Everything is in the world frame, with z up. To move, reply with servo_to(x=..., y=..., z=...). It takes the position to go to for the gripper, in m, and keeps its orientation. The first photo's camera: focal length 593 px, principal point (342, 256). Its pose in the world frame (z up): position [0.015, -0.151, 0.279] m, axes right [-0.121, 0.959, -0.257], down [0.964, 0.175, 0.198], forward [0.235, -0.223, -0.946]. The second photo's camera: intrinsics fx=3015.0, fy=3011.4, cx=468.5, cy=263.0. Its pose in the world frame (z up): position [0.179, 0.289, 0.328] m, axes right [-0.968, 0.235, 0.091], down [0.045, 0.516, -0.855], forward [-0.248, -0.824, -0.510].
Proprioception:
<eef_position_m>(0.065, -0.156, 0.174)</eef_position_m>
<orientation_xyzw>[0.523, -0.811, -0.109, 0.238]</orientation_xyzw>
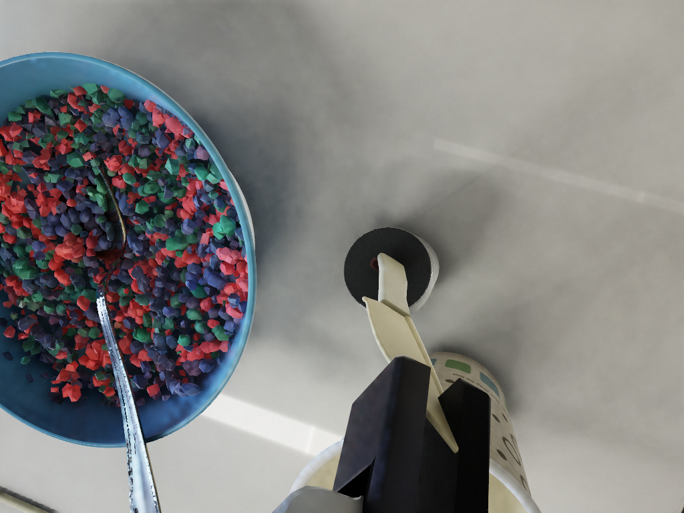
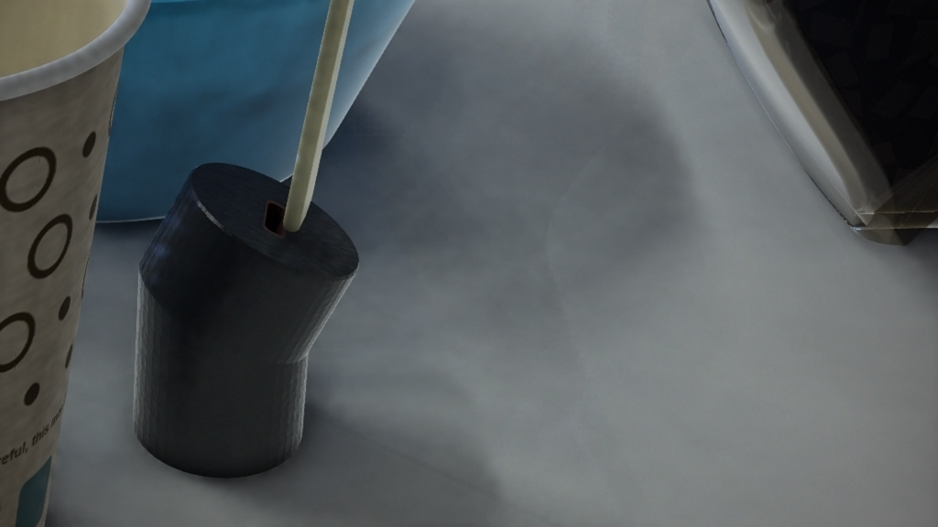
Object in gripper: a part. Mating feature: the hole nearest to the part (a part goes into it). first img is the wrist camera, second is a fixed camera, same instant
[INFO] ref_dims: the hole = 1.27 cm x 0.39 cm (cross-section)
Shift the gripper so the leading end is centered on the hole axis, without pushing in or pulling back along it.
servo_to(x=0.068, y=-0.157, z=0.175)
